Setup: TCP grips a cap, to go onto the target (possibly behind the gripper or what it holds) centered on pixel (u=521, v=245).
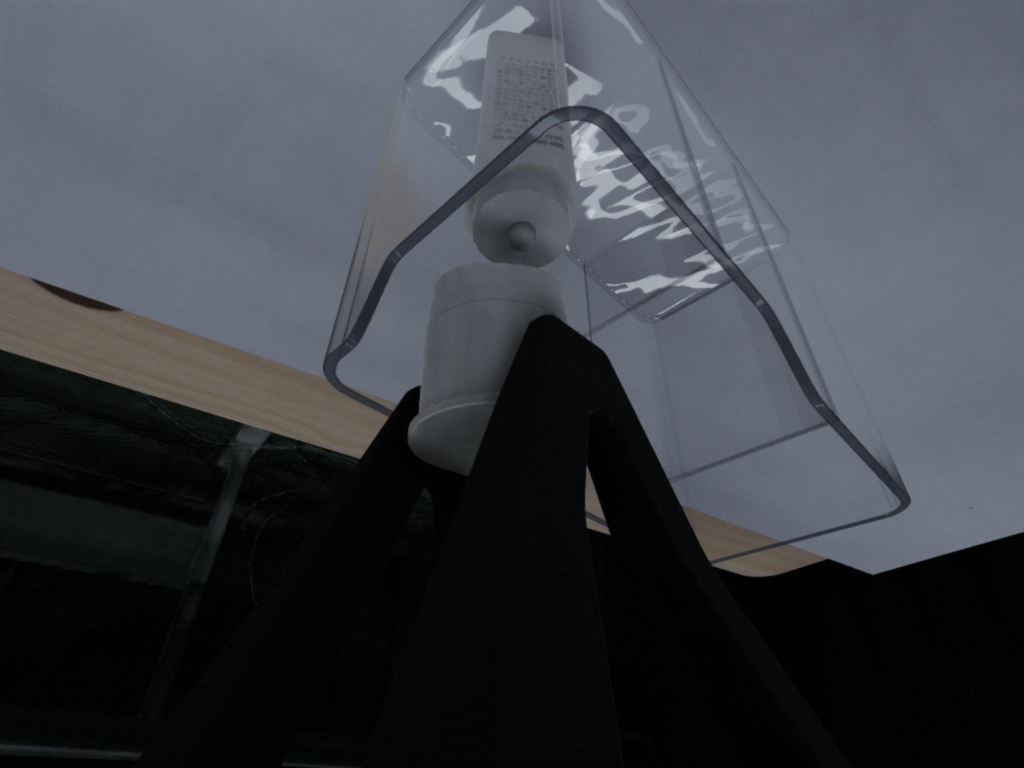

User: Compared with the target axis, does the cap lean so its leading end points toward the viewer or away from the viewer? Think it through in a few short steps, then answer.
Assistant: Leading end at (497, 307)
10 mm back along its center line: (497, 355)
If it were straight, that would be at (495, 351)
The difference has a component of 4.7 px away from the viewer
At about 3.97 px/mm, that's 4.7 / 3.97 = 1.2 mm
Its back end leans asin(1.2 / 10) = 7° that way, so its leading end points toward the viewer
Answer: Toward
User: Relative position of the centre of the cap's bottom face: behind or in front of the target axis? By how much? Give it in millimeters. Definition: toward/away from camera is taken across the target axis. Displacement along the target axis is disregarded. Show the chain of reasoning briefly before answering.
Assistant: Leading end at (497, 307), target at (521, 245)
Gap along the axis ≈ 16.1 mm
Pushed straight on, it lands at (499, 247)
Its miss has a component of 1.9 px away from the viewer
Scale that way ≈ 4.19 px/mm
Offset = 1.9 / 4.19 = 0.5 mm
Answer: Behind, 0.5 mm
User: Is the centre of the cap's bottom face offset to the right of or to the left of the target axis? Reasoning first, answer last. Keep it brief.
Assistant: Leading end at (497, 307), target at (521, 245)
Gap along the axis ≈ 16.1 mm
Pushed straight on, it lands at (499, 247)
Its miss has a component of 21.8 px to the left
Scale that way ≈ 5.26 px/mm
Offset = 21.8 / 5.26 = 4.1 mm
Answer: Left
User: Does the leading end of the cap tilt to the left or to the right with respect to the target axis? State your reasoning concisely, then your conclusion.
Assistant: Leading end at (497, 307)
10 mm back along its center line: (497, 355)
If it were straight, that would be at (495, 351)
The difference has a component of 1.9 px to the right
At about 6.11 px/mm, that's 1.9 / 6.11 = 0.3 mm
Its back end leans asin(0.3 / 10) = 2° that way, so its leading end points to the left
Answer: Left
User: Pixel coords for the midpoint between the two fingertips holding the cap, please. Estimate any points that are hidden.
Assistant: (501, 369)
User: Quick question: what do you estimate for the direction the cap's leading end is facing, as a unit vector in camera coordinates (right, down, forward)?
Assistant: [-0.02, -0.86, 0.51]
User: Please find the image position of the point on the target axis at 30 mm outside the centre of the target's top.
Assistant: (520, 368)
